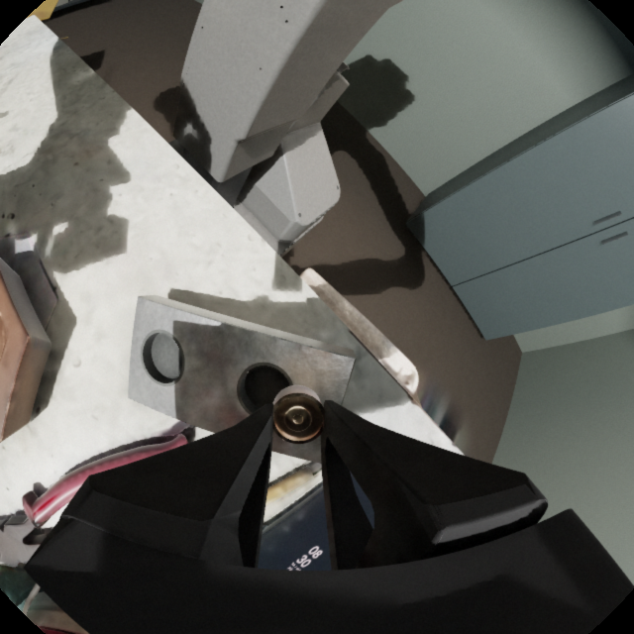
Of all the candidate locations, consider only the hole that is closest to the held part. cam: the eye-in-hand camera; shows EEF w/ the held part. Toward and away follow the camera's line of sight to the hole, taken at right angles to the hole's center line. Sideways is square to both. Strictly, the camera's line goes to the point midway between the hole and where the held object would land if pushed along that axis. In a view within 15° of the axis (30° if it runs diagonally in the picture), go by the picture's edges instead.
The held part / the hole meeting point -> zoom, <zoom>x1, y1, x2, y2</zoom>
<zoom>200, 260, 430, 490</zoom>
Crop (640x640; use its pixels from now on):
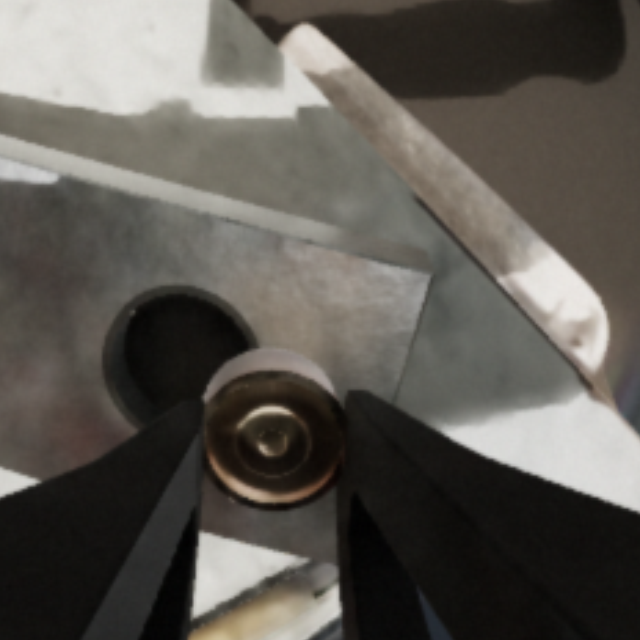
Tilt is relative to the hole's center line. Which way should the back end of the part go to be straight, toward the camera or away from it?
Away from the camera, by 3°.
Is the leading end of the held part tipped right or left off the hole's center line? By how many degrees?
left, 4 degrees
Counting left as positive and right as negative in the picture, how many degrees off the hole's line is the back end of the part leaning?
-4°
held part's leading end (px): [270, 414]
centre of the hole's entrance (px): [181, 369]
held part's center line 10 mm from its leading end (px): [270, 444]
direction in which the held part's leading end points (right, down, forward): [-0.06, -0.08, 1.00]
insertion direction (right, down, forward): [0.03, -0.10, 0.99]
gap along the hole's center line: 15.5 mm
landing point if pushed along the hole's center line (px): [279, 375]
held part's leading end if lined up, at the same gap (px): [159, 407]
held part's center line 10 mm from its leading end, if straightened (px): [263, 446]
